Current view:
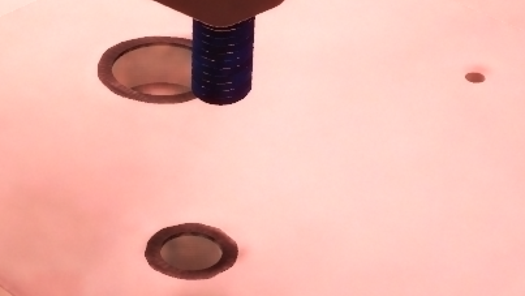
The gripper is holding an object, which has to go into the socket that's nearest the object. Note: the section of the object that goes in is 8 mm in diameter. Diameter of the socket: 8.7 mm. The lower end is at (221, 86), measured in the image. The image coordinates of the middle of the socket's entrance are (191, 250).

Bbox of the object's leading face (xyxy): [191, 66, 251, 107]
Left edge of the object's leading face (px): (190, 85)
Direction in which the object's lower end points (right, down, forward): [0.02, 0.73, 0.69]
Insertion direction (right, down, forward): [0.00, 0.83, 0.55]
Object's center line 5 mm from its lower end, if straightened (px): (222, 54)
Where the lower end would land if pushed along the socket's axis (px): (215, 244)
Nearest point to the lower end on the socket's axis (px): (195, 92)
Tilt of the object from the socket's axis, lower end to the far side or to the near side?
Far side
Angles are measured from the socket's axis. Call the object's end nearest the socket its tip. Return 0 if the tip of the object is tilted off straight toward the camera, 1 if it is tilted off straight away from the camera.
1
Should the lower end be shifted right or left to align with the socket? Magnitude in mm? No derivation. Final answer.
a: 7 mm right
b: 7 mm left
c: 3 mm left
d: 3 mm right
c
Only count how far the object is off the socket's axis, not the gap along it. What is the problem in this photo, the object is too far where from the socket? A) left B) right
B
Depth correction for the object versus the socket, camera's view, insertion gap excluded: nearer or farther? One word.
nearer
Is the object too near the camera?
No
